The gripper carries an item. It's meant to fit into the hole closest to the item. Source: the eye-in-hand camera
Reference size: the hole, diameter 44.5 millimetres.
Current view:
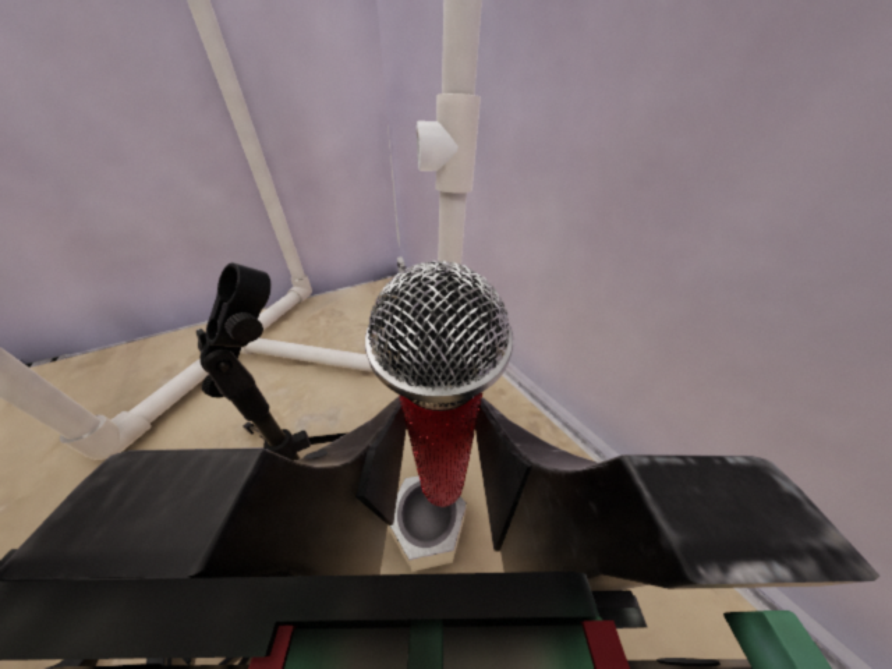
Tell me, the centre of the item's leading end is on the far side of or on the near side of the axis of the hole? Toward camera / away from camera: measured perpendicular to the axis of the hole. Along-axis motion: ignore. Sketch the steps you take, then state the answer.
Lower end at (442, 483), hole at (427, 510)
Gap along the axis ≈ 6.5 mm
Pushed straight in, it lands at (442, 486)
Its miss has a component of 23.2 px to the far side
Scale that way ≈ 1.2 px/mm
Offset = 23.2 / 1.2 = 19.3 mm
So: Far side
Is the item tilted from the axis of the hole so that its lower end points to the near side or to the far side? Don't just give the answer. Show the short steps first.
Lower end at (442, 483)
50 mm back along its center line: (442, 466)
If it were straight, that would be at (442, 456)
The difference has a component of 9.8 px to the near side
At about 1.23 px/mm, that's 9.8 / 1.23 = 8.0 mm
Its upper end leans asin(8.0 / 50) = 9° that way, so its lower end points to the far side
So: Far side
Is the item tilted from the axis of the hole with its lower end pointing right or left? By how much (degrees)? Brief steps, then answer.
Lower end at (442, 483)
50 mm back along its center line: (442, 466)
If it were straight, that would be at (442, 456)
The difference has a component of 1.2 px left
At about 1.23 px/mm, that's 1.2 / 1.23 = 1.0 mm
Its upper end leans asin(1.0 / 50) = 1° that way, so its lower end points right
So: 1 degree right
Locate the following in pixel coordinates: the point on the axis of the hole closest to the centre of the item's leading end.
(426, 507)
